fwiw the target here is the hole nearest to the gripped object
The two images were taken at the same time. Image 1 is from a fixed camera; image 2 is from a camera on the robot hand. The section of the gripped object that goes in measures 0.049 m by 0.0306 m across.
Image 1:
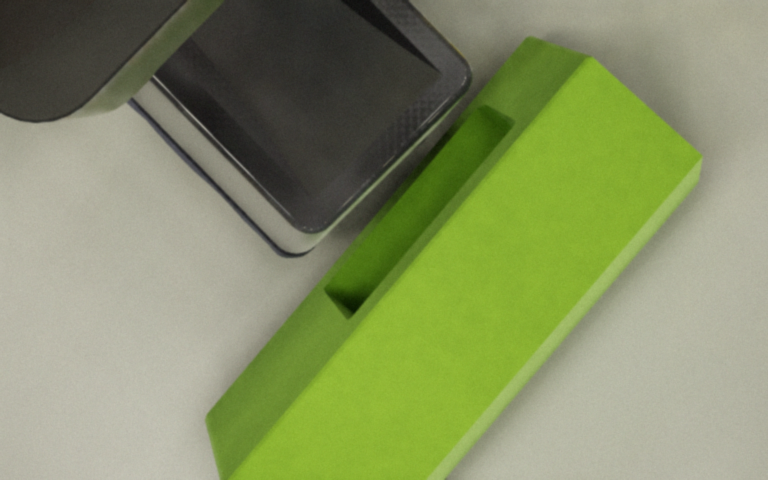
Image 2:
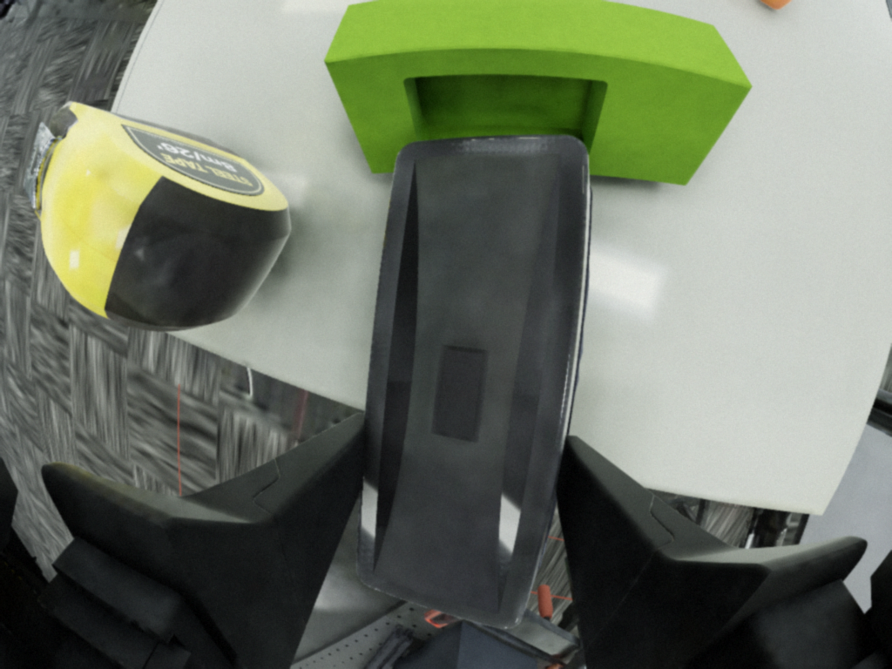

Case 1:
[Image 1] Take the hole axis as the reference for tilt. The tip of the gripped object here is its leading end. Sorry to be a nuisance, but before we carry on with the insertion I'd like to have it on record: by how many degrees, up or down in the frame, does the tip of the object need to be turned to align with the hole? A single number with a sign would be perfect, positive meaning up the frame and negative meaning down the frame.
+5.3°
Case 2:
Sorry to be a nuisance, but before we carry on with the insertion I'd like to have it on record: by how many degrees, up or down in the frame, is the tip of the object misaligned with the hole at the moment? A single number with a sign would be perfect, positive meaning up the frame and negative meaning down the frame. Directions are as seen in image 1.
-5.3°
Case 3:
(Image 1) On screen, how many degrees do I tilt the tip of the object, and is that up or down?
5.3°, up
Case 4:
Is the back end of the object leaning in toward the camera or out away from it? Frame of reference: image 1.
away
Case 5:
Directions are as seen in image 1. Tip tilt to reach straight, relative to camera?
14.4° away from the camera.
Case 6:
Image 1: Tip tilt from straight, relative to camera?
14.4° toward the camera.
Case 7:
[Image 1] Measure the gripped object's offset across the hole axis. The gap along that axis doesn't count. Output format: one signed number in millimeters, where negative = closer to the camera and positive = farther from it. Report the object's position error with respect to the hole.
9.0
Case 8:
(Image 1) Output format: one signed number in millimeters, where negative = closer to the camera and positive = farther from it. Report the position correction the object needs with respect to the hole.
-9.0
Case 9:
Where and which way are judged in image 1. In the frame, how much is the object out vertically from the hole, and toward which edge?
1.2 mm, toward the top edge
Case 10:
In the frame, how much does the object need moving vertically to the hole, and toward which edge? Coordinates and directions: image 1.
1.2 mm, toward the bottom edge
